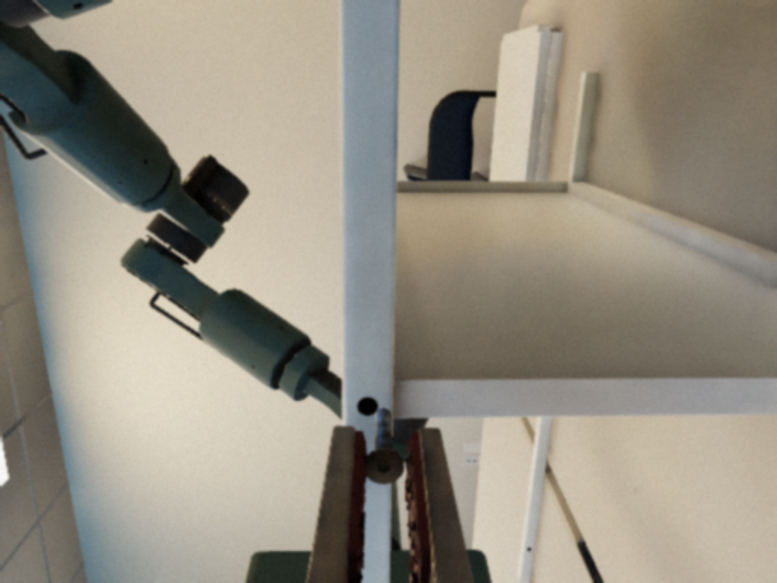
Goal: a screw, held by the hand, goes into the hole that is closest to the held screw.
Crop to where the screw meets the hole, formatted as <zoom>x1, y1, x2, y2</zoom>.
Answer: <zoom>300, 350, 460, 510</zoom>
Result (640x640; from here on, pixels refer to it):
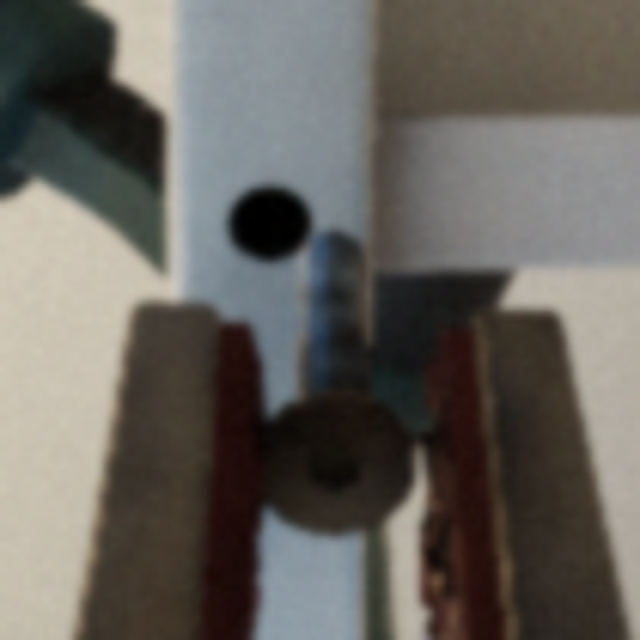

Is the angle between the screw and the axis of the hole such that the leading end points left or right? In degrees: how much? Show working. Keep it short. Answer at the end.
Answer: Leading end at (331, 255)
20 mm back along its center line: (334, 415)
If it were straight, that would be at (337, 408)
The difference has a component of 3.7 px left
At about 15.56 px/mm, that's 3.7 / 15.56 = 0.2 mm
Its rear end leans asin(0.2 / 20) = 1° that way, so its leading end points right
Answer: right, 1 degree

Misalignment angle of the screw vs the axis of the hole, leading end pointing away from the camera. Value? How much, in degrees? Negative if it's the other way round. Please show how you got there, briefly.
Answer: If it were straight, the screw would be seen about 29° from end-on
It's seen about 30° from end-on
Its rear end leans 30 - 29 = 1° farther from the camera, so its leading end points closer to the camera
Answer: -1

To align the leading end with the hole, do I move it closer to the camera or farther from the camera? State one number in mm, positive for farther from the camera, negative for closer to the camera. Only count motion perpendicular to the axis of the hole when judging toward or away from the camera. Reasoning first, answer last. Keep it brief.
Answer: Leading end at (331, 255), hole at (269, 223)
Gap along the axis ≈ 8.1 mm
Pushed straight in, it lands at (329, 202)
Its miss has a component of 20.2 px closer to the camera
Scale that way ≈ 11.92 px/mm
Offset = 20.2 / 11.92 = 1.7 mm
Answer: 1.7

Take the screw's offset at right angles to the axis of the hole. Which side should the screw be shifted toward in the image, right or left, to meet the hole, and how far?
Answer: Left, 4.5 mm

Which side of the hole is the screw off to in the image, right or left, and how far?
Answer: Right, 4.5 mm
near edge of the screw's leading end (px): (331, 225)
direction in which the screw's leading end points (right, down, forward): [-0.02, -0.32, 0.95]
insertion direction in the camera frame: [-0.03, -0.30, 0.95]
